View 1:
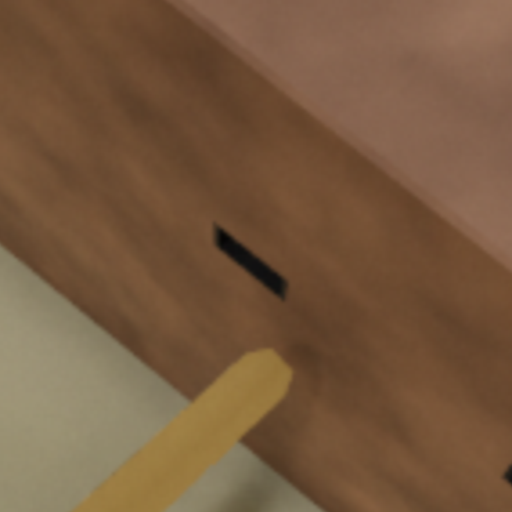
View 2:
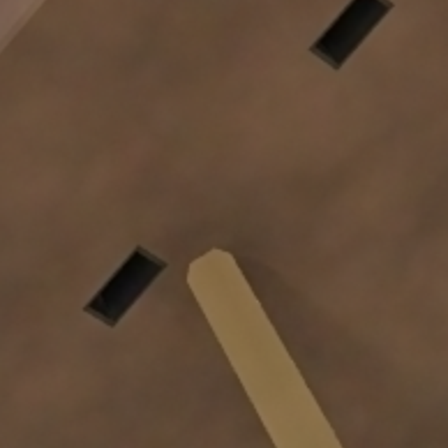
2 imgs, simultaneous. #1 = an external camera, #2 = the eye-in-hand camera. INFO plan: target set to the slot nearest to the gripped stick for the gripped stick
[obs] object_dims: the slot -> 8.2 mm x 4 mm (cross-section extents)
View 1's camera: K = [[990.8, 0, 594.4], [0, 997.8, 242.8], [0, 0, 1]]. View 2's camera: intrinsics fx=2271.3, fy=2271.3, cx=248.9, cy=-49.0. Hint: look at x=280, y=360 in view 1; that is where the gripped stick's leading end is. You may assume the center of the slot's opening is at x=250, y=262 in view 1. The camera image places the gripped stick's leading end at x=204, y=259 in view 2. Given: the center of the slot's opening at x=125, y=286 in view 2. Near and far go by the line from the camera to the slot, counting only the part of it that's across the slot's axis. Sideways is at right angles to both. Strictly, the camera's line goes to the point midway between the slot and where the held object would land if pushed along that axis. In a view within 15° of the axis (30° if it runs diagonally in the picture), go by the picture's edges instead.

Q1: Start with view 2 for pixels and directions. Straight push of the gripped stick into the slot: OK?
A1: Not yet. Roll the gripped stick 20 degrees counterclockwise, as seen from its rear end. Shift the gripped stick 9 mm left and 2 mm farther from the camera. Then guide it straight in.
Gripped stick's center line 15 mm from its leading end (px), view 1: x=159, y=473
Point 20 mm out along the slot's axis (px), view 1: x=87, y=404
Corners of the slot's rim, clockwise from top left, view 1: x=219, y=227, x=282, y=278, x=280, y=296, x=219, y=247
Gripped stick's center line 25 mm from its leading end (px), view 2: x=282, y=398
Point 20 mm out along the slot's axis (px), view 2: x=179, y=390
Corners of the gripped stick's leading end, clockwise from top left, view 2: x=183, y=267, x=220, y=244, x=226, y=252, x=188, y=275
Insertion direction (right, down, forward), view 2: [-0.32, -0.40, 0.86]
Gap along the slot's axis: 5 mm
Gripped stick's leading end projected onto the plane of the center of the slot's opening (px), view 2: x=190, y=235
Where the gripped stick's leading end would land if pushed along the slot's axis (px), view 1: x=315, y=325
